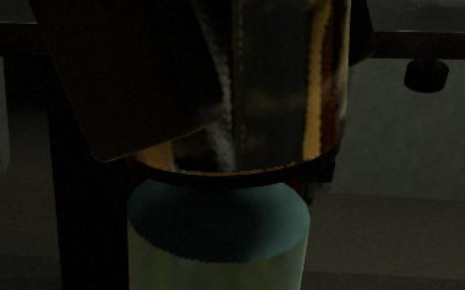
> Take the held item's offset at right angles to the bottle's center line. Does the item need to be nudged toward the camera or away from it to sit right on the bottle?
Toward it
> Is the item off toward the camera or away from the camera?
away from the camera
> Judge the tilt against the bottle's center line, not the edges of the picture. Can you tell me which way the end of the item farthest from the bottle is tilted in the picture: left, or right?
Left
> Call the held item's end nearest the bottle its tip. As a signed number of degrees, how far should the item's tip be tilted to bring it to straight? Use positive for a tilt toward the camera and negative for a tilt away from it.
-6°
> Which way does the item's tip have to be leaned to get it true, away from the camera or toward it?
Away
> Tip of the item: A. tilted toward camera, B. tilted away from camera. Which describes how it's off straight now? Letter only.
A
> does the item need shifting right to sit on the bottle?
no
